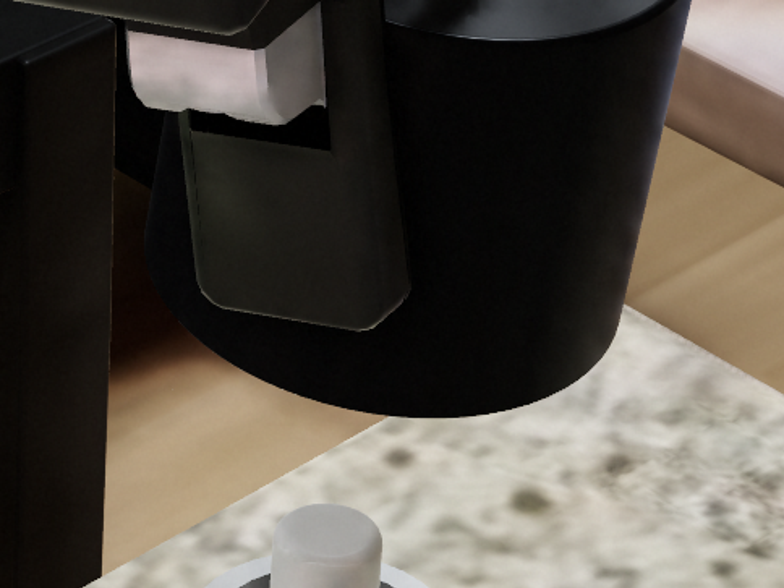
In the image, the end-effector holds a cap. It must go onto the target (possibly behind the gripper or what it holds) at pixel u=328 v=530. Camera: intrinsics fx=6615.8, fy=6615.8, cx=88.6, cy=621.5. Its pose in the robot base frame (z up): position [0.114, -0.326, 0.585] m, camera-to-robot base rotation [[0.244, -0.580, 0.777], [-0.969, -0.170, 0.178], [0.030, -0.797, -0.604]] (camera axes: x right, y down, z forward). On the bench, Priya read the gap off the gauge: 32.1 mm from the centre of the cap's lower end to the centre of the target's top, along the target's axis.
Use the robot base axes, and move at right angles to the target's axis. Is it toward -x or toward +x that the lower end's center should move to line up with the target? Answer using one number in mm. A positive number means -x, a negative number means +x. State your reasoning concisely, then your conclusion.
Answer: Move to the right ≈ -4.0 mm, along [0.18, -0.98, 0.00]
Move further from the camera ≈ -2.9 mm, along [0.98, 0.18, 0.00]
x: -4.0 × 0.18 + -2.9 × 0.98 = -3.6 mm
Answer: 3.6

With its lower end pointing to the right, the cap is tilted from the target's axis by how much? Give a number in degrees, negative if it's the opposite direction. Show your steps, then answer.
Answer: Lower end at (382, 273)
30 mm back along its center line: (428, 38)
If it were straight, that would be at (398, 33)
The difference has a component of 30.3 px to the right
At about 9.67 px/mm, that's 30.3 / 9.67 = 3.1 mm
Its top leans asin(3.1 / 30) = 6° that way, so its lower end points to the left
Answer: -6

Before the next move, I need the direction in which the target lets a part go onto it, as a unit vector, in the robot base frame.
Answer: [0.00, 0.00, -1.00]

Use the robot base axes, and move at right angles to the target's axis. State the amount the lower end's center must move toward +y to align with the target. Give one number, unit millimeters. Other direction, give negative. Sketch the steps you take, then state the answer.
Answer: Move to the right ≈ -4.0 mm, along [0.18, -0.98, 0.00]
Move further from the camera ≈ -2.9 mm, along [0.98, 0.18, 0.00]
y: -4.0 × -0.98 + -2.9 × 0.18 = 3.4 mm
Answer: 3.4

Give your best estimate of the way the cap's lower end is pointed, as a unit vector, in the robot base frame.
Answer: [0.00, 0.11, -0.99]

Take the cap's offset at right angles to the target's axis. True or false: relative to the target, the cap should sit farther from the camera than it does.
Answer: False

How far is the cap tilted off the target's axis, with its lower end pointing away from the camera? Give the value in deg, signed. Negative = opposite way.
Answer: 1

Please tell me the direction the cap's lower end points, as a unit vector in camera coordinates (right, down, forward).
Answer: [-0.13, 0.78, 0.62]

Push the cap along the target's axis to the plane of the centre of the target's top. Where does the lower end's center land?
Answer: (365, 516)

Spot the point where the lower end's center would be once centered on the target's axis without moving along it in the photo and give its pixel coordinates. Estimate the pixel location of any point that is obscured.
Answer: (343, 286)

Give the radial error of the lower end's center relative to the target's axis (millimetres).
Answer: 4.9
